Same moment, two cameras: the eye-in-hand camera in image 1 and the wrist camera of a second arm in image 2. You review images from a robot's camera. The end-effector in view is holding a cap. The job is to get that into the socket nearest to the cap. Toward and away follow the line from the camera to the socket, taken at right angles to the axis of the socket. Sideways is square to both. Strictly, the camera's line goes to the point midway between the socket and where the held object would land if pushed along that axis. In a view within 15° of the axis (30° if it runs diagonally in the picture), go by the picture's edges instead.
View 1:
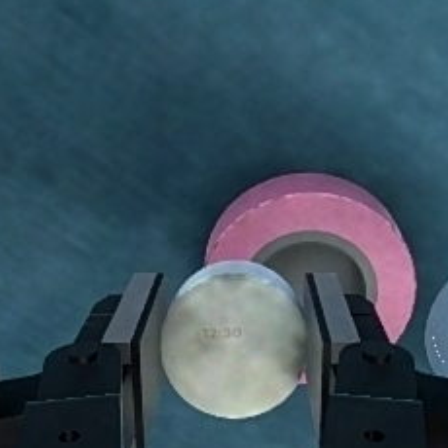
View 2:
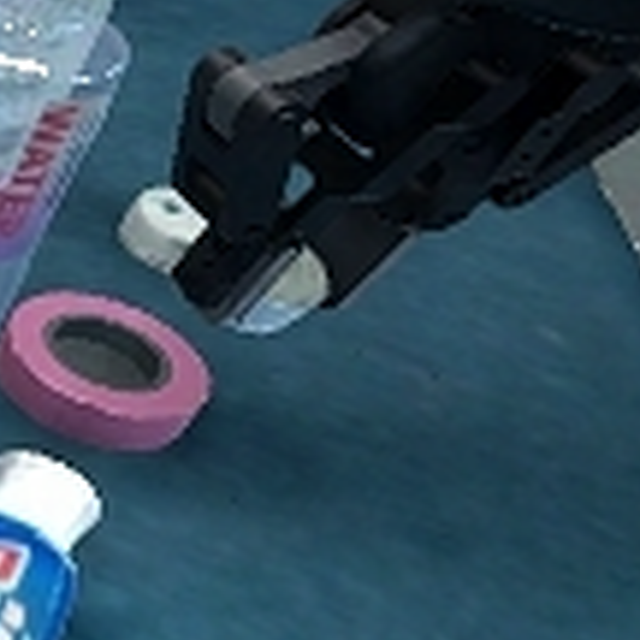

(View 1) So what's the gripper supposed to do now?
Tilt the cap's back end 16° away from the camera, pivoting on its leading end. Move the cap 19 mm right and 13 mm away from the camera. Then slide it straight in.
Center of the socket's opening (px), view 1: [308, 294]
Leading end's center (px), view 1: [236, 326]
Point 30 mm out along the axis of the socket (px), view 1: [317, 351]
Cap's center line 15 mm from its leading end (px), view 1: [234, 344]
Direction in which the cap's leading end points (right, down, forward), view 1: [-0.01, -0.09, 1.00]
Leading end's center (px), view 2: [234, 291]
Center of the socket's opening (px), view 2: [106, 351]
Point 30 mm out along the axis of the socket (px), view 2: [143, 291]
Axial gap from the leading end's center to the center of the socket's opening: 38 mm
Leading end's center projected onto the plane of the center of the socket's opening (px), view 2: [181, 367]
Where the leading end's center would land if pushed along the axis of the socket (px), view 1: [239, 258]
